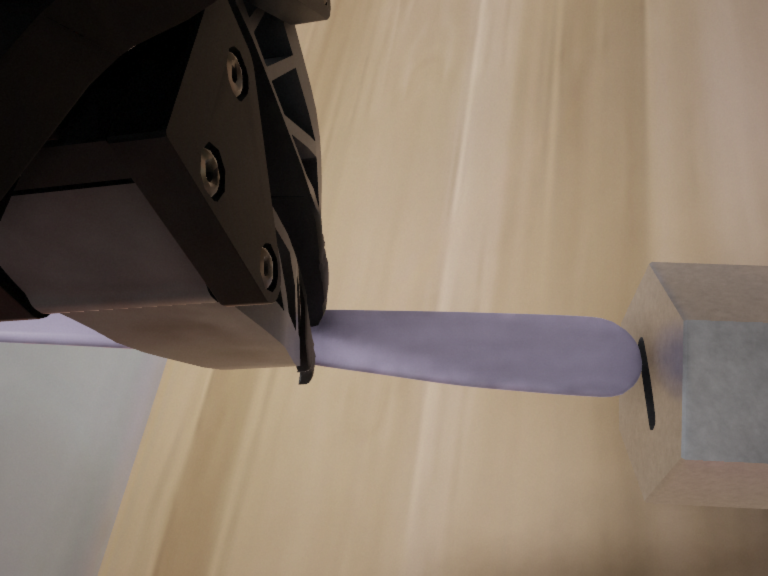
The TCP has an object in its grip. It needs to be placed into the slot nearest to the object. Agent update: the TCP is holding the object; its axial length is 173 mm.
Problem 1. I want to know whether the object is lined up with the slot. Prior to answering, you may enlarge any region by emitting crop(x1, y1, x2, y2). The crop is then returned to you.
crop(350, 196, 730, 576)
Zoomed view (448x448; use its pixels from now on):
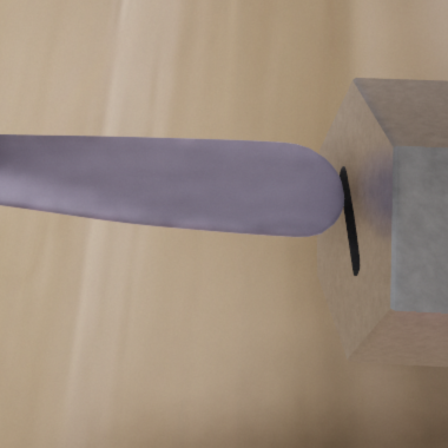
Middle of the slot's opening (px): (349, 218)
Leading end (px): (342, 193)
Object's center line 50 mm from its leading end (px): (76, 169)
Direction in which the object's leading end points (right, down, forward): [1.00, 0.09, 0.02]
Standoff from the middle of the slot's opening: 1.8 mm
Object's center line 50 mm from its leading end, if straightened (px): (74, 182)
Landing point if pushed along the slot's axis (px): (352, 193)
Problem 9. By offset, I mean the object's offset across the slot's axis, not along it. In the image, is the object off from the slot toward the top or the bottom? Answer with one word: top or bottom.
top
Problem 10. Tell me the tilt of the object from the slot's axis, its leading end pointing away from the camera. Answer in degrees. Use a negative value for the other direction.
4
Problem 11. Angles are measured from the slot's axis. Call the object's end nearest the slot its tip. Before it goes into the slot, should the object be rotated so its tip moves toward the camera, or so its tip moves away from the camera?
It should be rotated so its tip moves toward the camera.
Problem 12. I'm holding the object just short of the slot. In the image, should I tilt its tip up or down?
Up
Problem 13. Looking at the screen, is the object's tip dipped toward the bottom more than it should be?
Yes
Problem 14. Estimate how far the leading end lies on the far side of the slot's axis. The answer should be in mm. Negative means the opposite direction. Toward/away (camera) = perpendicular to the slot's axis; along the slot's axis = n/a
-1.4
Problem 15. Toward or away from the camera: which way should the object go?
Away from the camera
